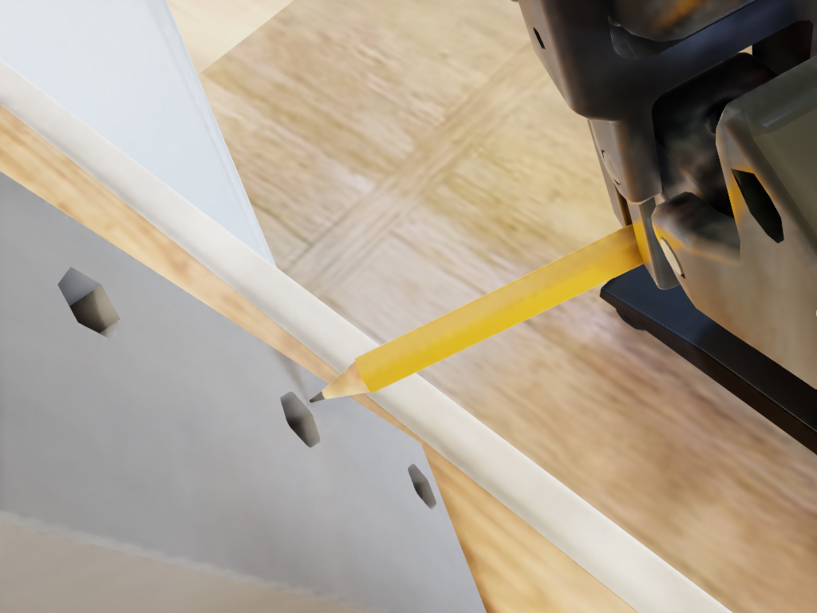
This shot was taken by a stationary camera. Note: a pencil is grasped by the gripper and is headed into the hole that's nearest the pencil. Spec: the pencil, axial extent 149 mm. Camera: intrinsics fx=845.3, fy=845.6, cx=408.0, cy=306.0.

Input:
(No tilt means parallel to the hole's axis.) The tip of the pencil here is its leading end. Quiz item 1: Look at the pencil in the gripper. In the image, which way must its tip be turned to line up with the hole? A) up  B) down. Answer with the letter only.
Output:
B

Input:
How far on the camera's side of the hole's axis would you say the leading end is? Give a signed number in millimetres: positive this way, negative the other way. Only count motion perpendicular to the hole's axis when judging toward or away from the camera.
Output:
-8

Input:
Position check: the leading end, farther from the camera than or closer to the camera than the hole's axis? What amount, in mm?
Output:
farther, 8 mm

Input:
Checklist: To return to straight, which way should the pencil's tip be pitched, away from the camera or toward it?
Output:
The tip should be pitched 4° away from the camera.

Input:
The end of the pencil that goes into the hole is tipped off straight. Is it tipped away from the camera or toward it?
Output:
toward

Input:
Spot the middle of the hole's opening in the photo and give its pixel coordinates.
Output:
(300, 418)

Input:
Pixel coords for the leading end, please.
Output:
(309, 401)

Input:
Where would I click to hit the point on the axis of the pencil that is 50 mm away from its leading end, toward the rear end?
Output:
(551, 285)

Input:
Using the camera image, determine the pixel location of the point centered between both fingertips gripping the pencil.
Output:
(694, 225)

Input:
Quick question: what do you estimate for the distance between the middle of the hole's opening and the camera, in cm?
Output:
15.5 cm

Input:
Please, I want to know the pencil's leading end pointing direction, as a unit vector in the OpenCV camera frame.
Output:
[-0.89, 0.44, 0.14]

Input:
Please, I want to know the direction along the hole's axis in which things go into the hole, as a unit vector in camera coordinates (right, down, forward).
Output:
[-0.84, 0.51, 0.21]

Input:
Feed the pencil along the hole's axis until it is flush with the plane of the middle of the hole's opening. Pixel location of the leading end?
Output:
(308, 402)
